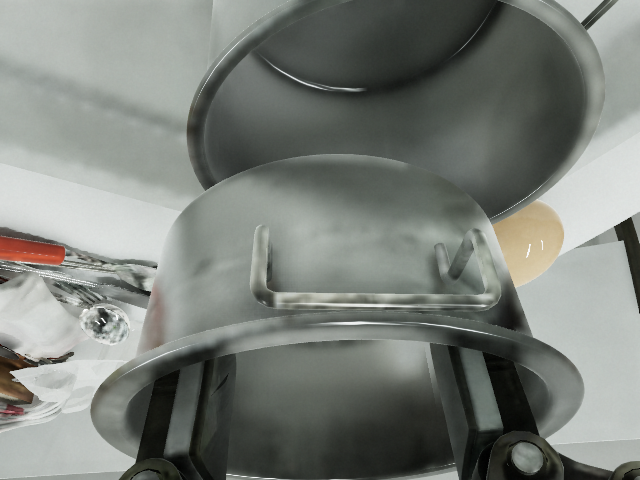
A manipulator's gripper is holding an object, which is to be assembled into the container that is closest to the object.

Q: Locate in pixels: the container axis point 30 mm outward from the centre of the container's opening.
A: [405, 268]
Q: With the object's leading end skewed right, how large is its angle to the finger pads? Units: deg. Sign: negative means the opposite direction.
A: 0
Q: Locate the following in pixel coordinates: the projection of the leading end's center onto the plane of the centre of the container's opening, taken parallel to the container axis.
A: [325, 216]
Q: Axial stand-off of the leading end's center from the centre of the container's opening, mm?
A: 14.7 mm
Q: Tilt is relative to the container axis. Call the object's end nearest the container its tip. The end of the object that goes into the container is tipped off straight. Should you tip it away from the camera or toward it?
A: toward
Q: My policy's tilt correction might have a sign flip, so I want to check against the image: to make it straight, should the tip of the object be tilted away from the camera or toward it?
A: The tip should be tilted toward the camera.
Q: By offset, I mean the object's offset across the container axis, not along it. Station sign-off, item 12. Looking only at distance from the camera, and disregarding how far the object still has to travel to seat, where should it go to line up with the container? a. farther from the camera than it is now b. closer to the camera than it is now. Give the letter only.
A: b
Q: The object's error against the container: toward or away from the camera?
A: Away
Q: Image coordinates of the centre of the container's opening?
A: [390, 158]
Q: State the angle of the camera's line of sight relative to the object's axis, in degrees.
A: 56
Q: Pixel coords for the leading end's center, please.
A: [328, 262]
